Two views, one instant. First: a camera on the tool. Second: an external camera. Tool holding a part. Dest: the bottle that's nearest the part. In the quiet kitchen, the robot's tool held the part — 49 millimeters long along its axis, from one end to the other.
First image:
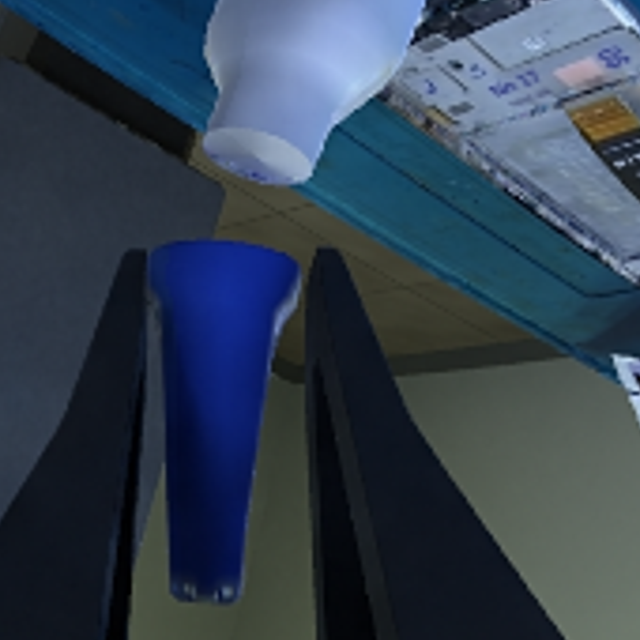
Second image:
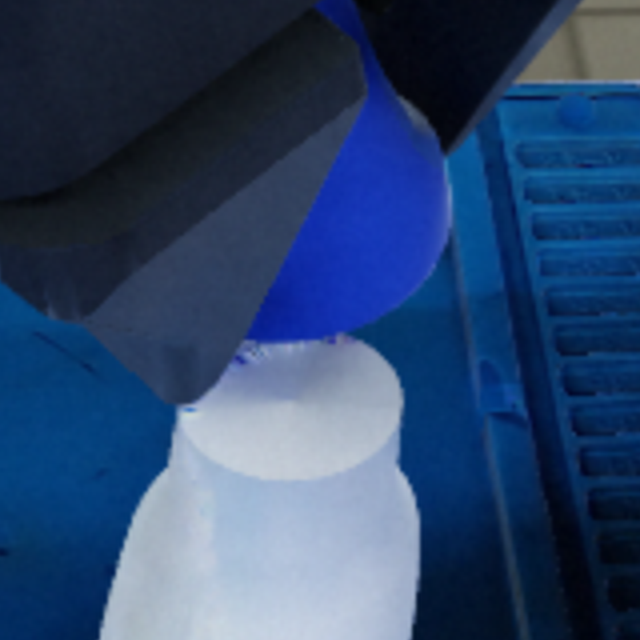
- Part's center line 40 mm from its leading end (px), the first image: (205,537)
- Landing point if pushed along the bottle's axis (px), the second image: (298,402)
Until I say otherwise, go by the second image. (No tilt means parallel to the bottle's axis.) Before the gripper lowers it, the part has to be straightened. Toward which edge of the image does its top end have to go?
Right
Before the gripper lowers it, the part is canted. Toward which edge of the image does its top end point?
Left
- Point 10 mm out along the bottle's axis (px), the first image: (241,214)
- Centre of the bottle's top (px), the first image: (257,157)
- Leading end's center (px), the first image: (225,263)
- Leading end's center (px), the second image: (304,233)
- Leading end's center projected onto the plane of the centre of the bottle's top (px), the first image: (255,156)
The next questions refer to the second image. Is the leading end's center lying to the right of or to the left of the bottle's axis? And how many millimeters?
Right, 0.5 mm
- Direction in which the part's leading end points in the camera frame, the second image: [0.00, 0.66, 0.75]
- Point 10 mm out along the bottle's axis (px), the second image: (295,313)
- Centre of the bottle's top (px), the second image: (292,402)
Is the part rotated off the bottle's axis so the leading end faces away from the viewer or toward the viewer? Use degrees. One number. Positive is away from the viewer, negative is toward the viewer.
5
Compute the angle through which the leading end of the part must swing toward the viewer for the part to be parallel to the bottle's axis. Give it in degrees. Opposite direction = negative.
5
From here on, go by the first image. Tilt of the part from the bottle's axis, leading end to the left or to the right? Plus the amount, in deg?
Left, 11°
